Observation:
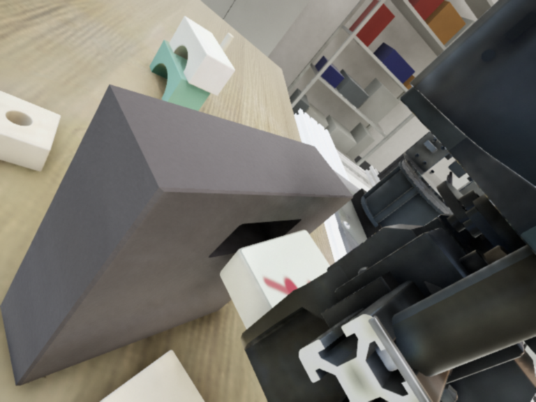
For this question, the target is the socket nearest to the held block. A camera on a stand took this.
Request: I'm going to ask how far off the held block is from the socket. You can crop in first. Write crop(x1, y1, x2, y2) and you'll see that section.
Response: crop(160, 190, 330, 360)
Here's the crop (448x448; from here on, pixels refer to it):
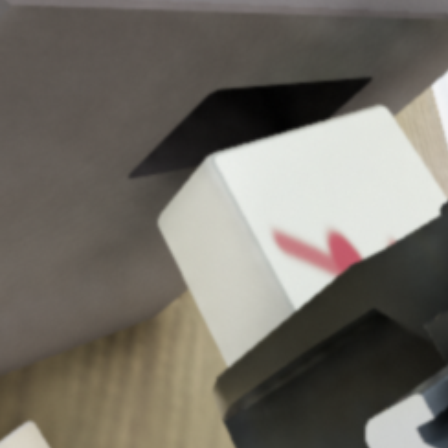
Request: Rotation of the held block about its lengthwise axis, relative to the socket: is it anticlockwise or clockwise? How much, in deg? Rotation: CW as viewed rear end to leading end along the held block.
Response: anticlockwise, 13°
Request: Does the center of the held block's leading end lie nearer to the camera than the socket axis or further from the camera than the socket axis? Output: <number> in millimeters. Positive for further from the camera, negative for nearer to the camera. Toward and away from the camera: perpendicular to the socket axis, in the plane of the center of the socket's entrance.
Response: +3.5
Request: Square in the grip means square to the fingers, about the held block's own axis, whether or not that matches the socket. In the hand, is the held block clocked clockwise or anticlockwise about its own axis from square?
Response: anticlockwise
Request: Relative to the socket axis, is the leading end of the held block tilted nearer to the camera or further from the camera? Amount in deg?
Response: nearer, 1°
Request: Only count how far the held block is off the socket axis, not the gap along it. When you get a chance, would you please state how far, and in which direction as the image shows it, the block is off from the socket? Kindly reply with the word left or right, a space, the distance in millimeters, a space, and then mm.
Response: left 0.8 mm
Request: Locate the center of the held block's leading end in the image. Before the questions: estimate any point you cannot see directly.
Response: (271, 153)
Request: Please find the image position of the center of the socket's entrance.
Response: (260, 123)
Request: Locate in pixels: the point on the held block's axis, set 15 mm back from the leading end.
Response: (337, 260)
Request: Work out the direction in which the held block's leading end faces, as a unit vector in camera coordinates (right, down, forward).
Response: [-0.52, -0.77, 0.36]
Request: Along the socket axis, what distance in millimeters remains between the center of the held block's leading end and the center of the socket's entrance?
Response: 2.9 mm
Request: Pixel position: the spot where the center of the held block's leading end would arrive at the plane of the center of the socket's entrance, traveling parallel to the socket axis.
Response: (259, 134)
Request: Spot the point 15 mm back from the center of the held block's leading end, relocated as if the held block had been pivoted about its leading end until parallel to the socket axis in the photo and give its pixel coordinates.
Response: (334, 261)
